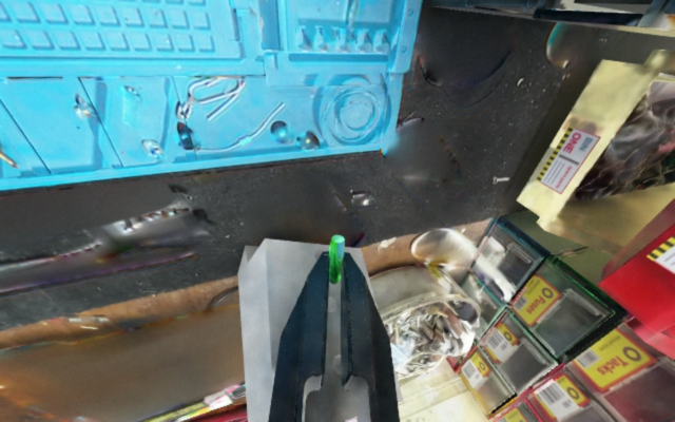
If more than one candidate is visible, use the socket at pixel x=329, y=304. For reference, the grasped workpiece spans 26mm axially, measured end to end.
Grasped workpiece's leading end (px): x=333, y=280
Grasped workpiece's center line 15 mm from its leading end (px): x=336, y=258
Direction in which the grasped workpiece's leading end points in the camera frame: [-0.10, 0.85, 0.52]
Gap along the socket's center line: 25.5 mm
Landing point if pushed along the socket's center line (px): x=310, y=298
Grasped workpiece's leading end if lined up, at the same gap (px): x=354, y=287
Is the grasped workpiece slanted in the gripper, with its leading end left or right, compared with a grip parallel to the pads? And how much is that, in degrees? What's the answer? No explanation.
2° left
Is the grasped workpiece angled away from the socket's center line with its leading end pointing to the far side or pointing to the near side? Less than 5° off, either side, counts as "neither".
Far side
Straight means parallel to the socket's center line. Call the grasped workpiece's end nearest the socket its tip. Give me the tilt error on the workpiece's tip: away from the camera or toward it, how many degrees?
Away from the camera, 8°
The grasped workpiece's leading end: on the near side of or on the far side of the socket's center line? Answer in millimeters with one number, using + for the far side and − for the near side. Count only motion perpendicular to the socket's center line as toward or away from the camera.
-8.9
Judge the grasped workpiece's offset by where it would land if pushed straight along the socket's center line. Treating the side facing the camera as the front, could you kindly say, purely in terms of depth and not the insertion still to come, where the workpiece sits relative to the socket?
In front of it
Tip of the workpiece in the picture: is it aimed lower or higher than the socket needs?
lower
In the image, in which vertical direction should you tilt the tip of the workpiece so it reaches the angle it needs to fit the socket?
Up
